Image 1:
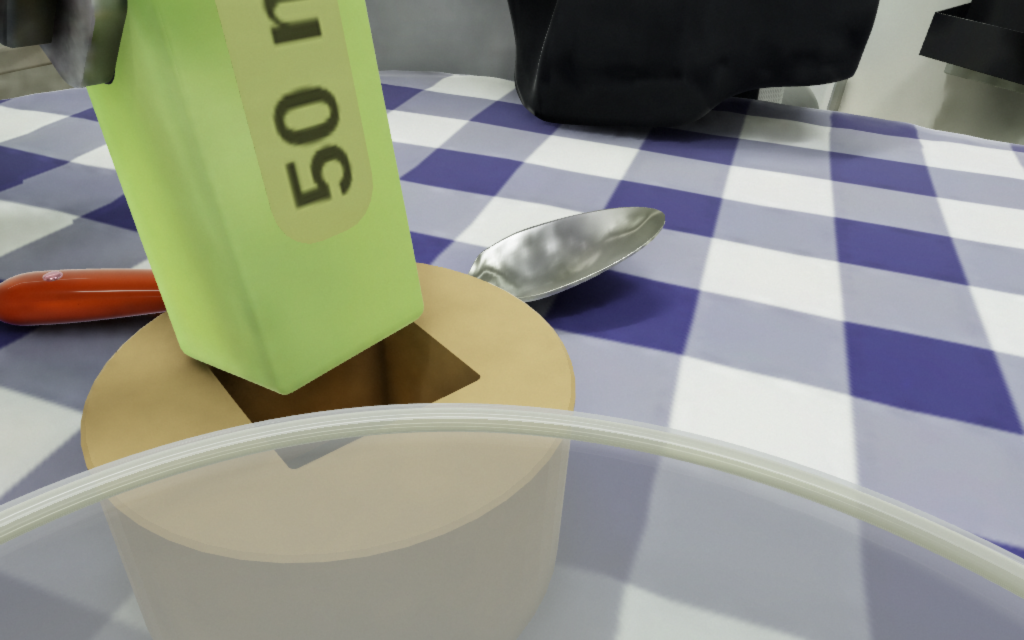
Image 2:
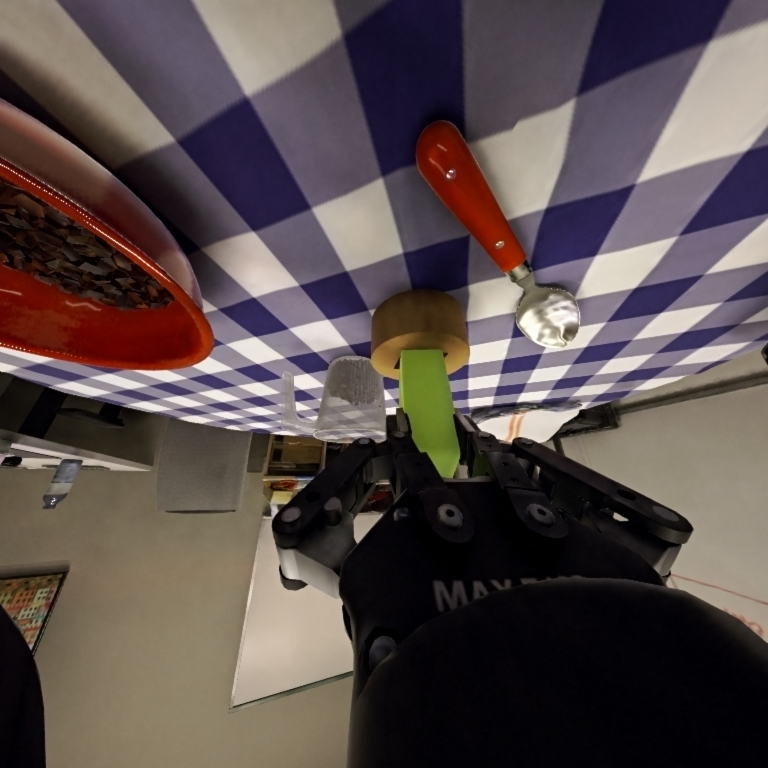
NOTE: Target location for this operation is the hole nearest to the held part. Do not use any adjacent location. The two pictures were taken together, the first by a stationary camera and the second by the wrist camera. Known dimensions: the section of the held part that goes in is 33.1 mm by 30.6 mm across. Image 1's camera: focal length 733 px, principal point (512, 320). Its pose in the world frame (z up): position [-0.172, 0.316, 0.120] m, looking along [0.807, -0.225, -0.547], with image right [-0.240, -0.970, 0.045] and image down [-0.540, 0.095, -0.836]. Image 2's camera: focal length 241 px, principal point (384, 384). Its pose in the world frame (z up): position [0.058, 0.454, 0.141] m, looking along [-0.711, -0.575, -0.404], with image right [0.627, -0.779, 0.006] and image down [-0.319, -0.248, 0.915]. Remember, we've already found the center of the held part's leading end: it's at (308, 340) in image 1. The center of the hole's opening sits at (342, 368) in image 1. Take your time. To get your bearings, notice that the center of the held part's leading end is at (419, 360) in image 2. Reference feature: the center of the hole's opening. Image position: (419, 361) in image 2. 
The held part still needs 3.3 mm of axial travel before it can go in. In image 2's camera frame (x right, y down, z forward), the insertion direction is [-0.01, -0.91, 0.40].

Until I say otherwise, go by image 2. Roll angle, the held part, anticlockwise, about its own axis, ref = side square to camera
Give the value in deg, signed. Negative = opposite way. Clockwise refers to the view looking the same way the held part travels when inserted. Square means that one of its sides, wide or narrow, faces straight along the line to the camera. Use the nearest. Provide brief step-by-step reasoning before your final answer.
Across its leading end, its midline runs from (400, 360) to (437, 360)
Square to the camera, that would run from (400, 363) to (438, 358)
So it's rolled about 12° clockwise
Final answer: -12

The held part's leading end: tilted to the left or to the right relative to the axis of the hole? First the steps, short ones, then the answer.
Leading end at (419, 360)
50 mm back along its center line: (425, 414)
If it were straight, that would be at (423, 420)
The difference has a component of 2.2 px to the right
At about 1.4 px/mm, that's 2.2 / 1.4 = 1.6 mm
Its tail end leans asin(1.6 / 50) = 2° that way, so its leading end points to the left
Final answer: Left

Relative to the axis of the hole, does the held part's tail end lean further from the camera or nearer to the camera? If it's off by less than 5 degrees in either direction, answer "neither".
Nearer

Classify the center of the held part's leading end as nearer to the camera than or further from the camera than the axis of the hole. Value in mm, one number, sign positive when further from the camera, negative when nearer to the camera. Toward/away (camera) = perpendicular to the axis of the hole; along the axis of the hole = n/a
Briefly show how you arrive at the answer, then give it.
Image 2: leading end at (419, 360), hole at (419, 361)
Image 1: leading end at (308, 340), hole at (342, 368)
Let g be the gap along the axis, d the offset away from image 2's camera, and s the offset to the right in image 2
s ≈ -0.1 mm
In image 2 it looks -0.5 mm out along the axis: 0.88 g + 0.48 d = -0.5
In image 1 it looks 5.5 mm out along the axis: 0.8 g - 0.4 d + 0.44 s = 5.5
Solving: g = 3.3 mm, d = -7.2 mm
Final answer: -7.2

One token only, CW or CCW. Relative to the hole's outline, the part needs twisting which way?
CW
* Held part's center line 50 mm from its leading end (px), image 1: (229, 46)
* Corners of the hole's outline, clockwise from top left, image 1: (198, 360), (378, 294), (486, 376), (292, 471)
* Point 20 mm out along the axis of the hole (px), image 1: (332, 269)
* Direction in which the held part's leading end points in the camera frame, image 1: [0.11, 0.89, 0.44]
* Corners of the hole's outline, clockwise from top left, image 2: (403, 348), (448, 353), (432, 372), (393, 368)
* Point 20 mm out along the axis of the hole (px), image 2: (421, 382)
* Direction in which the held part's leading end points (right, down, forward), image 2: [0.00, -0.82, 0.58]
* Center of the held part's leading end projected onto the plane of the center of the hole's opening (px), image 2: (419, 357)
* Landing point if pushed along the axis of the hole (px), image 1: (310, 355)
